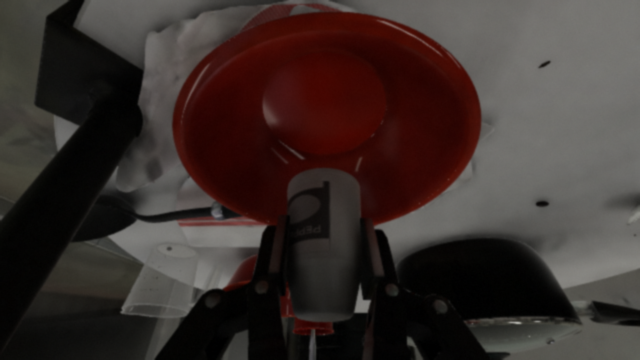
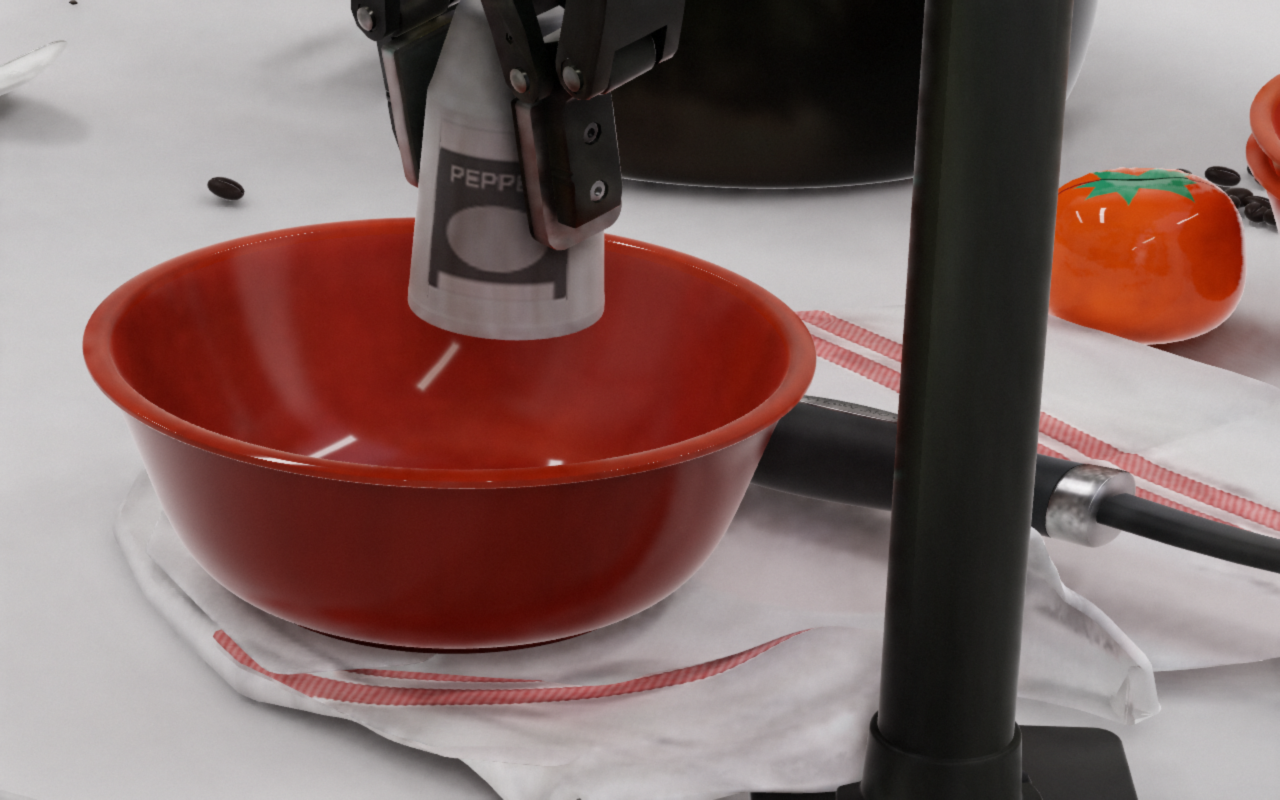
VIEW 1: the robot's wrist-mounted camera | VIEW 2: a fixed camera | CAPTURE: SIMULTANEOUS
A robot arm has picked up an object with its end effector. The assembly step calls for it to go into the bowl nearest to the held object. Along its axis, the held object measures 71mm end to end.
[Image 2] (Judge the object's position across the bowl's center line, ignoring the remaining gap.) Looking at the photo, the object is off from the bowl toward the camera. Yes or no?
No
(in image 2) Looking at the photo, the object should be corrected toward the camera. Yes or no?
Yes
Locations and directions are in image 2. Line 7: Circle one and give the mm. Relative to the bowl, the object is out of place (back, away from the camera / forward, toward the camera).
Back, away from the camera, 9.6 mm
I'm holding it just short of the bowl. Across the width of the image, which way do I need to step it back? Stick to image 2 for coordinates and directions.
To the left.
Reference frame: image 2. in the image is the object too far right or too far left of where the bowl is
too far right
